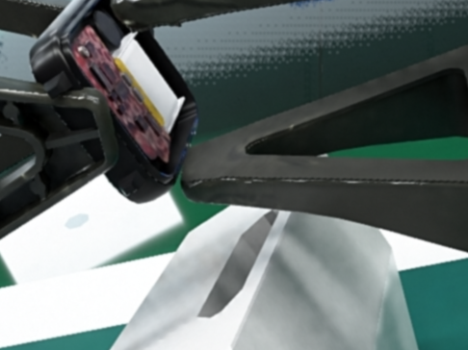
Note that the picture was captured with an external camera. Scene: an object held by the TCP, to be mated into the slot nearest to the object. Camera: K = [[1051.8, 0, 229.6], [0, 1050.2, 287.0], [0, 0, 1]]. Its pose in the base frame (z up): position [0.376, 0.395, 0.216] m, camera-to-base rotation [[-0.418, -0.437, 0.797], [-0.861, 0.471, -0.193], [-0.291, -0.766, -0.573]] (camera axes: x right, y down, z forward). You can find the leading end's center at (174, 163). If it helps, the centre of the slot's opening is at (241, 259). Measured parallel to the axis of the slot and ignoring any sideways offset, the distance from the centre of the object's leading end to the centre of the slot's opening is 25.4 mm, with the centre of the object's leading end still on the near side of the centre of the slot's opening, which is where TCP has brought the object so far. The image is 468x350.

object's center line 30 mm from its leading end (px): (86, 44)
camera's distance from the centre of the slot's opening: 22.7 cm
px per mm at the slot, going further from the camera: 0.9
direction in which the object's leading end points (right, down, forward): [0.56, 0.74, 0.37]
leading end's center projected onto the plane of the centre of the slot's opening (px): (245, 259)

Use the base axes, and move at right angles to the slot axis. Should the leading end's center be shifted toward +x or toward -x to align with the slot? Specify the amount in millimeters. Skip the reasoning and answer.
+x, 2.3 mm

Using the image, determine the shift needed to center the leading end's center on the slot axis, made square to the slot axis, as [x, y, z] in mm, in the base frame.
[2.3, 0.2, -1.1]

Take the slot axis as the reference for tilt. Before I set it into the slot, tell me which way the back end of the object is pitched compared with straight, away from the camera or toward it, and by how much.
Toward the camera by 9°

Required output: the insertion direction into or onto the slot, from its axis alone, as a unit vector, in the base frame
[-0.41, -0.18, -0.89]

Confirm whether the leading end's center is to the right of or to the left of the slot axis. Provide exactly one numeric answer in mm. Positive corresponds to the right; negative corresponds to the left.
0.7

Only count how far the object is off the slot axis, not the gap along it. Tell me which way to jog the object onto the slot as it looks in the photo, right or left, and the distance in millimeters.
Left, 0.7 millimeters

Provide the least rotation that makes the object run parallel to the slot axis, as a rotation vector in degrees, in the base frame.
[1, 9, -2]

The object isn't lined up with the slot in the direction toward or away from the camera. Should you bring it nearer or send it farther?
Farther

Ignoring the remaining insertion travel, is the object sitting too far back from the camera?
No.
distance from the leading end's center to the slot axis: 2.6 mm
